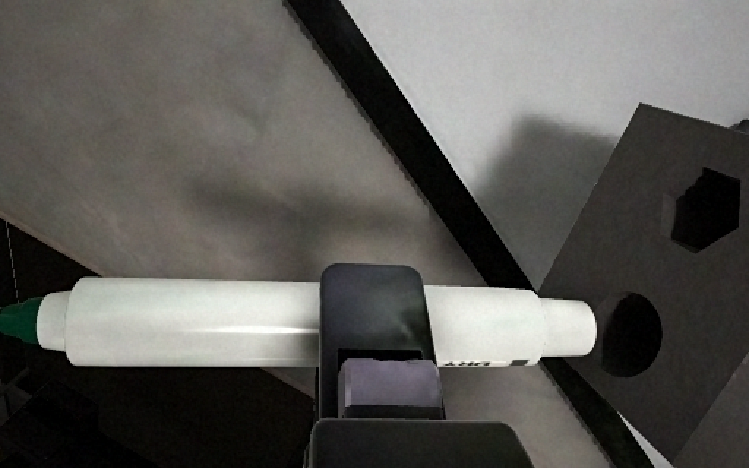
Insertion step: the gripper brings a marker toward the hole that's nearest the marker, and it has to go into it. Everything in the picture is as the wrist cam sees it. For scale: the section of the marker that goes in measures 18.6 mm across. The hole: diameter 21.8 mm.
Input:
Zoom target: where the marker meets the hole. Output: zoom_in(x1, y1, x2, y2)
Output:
zoom_in(369, 88, 749, 468)
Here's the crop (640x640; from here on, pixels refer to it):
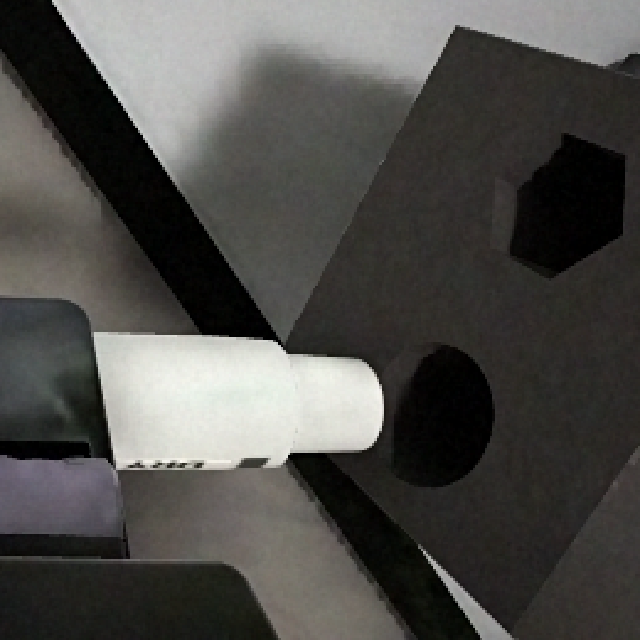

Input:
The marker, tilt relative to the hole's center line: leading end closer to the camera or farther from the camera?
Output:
closer

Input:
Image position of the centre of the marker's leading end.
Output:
(361, 404)

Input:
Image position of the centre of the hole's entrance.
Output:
(427, 414)

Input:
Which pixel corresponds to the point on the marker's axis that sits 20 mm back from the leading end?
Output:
(230, 402)

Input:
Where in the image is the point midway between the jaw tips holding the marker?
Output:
(1, 358)

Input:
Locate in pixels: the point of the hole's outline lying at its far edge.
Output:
(370, 401)

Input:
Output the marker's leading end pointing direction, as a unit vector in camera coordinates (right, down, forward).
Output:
[0.99, 0.04, 0.16]

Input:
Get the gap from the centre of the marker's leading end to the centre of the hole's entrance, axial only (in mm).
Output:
14.1

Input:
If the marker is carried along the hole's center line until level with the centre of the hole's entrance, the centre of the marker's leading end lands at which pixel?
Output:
(427, 419)

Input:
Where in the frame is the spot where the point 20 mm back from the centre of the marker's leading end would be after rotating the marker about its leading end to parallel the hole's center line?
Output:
(257, 380)

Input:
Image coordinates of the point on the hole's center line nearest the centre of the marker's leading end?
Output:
(361, 398)
